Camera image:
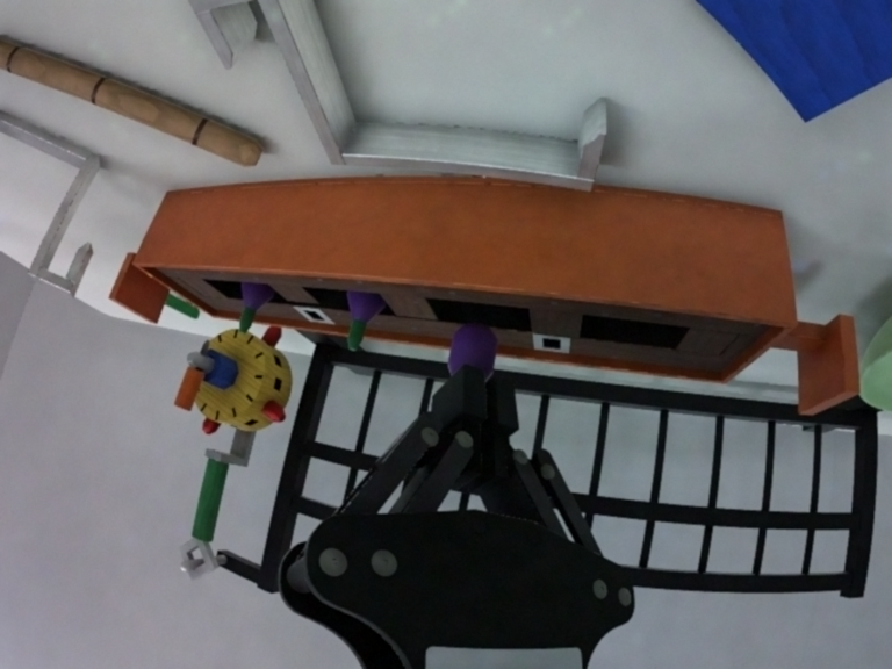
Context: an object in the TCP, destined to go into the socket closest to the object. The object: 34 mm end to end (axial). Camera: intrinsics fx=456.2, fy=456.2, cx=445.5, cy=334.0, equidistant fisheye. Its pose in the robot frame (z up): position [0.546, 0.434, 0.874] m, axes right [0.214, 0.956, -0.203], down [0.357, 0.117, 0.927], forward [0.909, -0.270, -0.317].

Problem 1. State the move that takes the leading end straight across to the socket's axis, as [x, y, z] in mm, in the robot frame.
[2.9, -1.1, 0.0]

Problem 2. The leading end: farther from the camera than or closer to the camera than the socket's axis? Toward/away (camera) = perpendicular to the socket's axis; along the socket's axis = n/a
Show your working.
Leading end at [477, 329], socket at [479, 315]
Gap along the axis ≈ 6.4 mm
Pushed straight in, it lands at [481, 312]
Its miss has a component of 3.3 px closer to the camera
Scale that way ≈ 1.07 px/mm
Offset = 3.3 / 1.07 = 3.1 mm
Answer: closer

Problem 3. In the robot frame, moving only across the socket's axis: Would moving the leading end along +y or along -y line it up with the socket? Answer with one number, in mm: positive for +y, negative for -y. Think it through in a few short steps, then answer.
Move right ≈ -0.4 mm, along [0.22, 0.98, 0.00]
Move farther from the camera ≈ 3.1 mm, along [0.98, -0.22, 0.00]
y: -0.4 × 0.98 + 3.1 × -0.22 = -1.1 mm
Answer: -1.1

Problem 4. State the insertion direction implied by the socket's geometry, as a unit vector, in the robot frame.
[0.00, 0.00, -1.00]

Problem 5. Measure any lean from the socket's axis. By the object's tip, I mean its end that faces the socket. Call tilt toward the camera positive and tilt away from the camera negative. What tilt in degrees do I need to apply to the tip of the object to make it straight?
+7°

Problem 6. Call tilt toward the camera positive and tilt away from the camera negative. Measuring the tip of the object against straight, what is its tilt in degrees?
-7°
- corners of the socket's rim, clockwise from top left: [421, 297], [529, 308], [532, 333], [436, 322]
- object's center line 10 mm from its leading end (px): [472, 356]
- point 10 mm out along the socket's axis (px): [473, 342]
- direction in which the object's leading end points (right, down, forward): [0.20, -0.88, 0.43]
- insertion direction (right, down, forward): [0.20, -0.93, 0.32]
